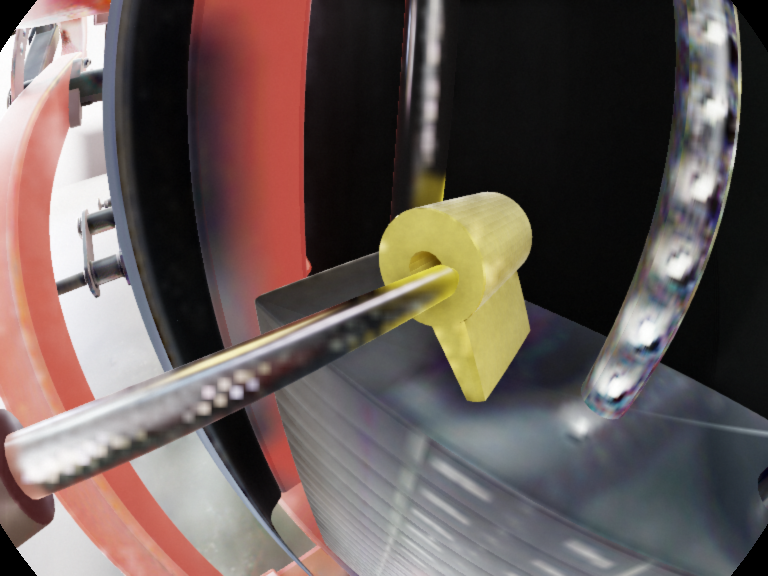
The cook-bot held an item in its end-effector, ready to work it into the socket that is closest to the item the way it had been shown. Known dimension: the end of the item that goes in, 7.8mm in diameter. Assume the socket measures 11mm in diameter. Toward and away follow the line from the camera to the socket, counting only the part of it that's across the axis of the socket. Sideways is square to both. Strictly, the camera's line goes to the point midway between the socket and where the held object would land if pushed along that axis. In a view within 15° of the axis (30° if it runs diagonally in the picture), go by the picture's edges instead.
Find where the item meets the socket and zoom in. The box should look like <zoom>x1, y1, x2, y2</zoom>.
<zoom>390, 210, 560, 380</zoom>
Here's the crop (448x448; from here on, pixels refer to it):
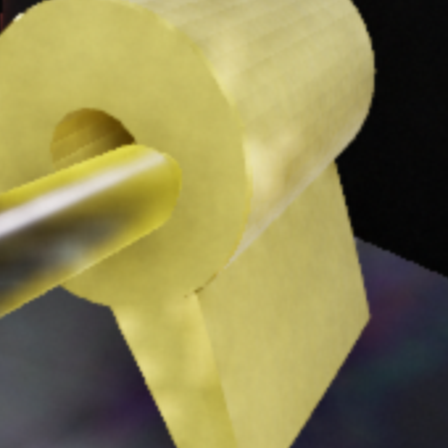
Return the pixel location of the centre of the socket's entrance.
(95, 160)
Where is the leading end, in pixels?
(164, 175)
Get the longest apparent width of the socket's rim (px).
110 px
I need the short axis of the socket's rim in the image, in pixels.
85 px
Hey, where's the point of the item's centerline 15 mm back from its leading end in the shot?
(76, 217)
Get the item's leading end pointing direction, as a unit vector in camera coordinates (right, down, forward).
[0.64, -0.26, 0.72]
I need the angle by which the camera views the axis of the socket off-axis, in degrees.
38°
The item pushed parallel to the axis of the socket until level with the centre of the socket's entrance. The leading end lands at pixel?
(170, 171)
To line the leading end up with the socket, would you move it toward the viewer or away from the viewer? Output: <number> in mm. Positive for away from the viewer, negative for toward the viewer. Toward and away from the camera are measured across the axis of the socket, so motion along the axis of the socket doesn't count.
7.2
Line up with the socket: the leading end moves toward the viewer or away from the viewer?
away
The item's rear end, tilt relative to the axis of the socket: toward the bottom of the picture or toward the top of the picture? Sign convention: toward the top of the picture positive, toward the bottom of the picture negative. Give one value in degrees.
4
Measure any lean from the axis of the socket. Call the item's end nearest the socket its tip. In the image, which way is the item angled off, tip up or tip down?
Tip down
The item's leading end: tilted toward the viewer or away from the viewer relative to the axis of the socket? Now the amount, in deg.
away, 3°
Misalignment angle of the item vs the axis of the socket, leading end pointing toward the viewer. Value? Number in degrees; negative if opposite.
-3
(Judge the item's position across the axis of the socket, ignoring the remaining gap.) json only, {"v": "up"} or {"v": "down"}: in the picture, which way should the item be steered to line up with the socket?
{"v": "up"}
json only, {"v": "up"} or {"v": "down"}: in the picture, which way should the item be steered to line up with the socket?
{"v": "up"}
